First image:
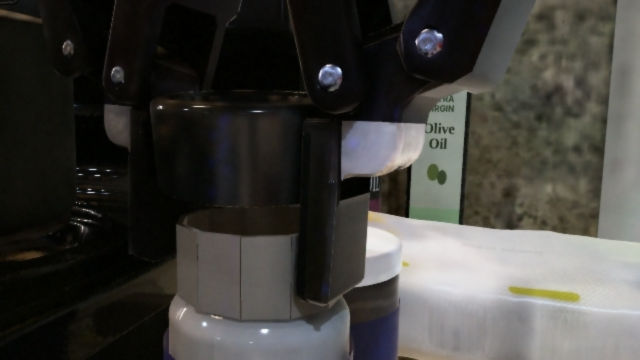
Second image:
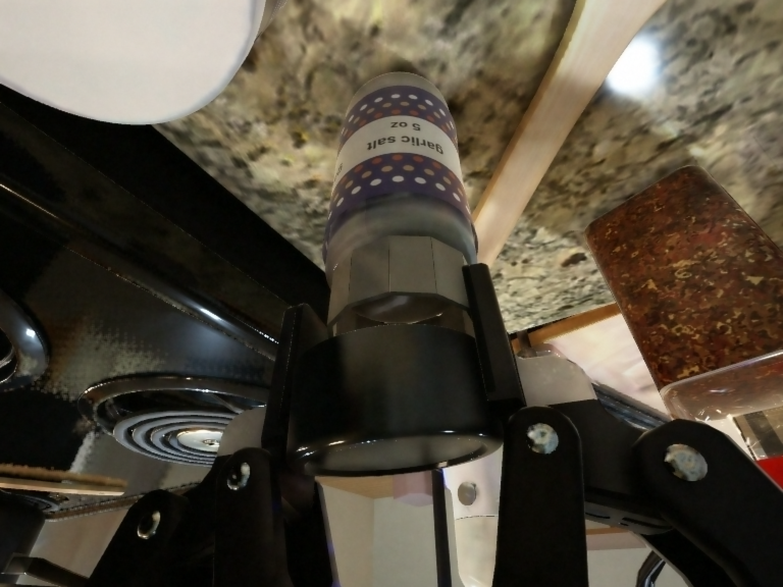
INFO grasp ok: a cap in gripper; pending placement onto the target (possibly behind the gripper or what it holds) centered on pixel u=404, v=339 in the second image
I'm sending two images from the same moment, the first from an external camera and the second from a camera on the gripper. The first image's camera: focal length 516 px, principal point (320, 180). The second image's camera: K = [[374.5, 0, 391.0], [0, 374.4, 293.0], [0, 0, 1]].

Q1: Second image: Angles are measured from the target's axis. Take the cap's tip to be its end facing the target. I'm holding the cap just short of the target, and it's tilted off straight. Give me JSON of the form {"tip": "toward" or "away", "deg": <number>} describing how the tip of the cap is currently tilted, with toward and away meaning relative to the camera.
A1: {"tip": "toward", "deg": 5.5}
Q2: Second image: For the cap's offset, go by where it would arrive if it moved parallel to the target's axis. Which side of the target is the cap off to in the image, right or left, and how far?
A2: Left, 3.2 mm
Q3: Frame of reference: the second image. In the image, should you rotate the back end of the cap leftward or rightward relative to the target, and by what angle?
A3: Leftward, 2.8°
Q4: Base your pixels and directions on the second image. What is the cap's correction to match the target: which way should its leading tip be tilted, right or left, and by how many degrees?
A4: Right, 2.8 degrees
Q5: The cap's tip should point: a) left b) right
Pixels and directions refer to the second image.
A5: b
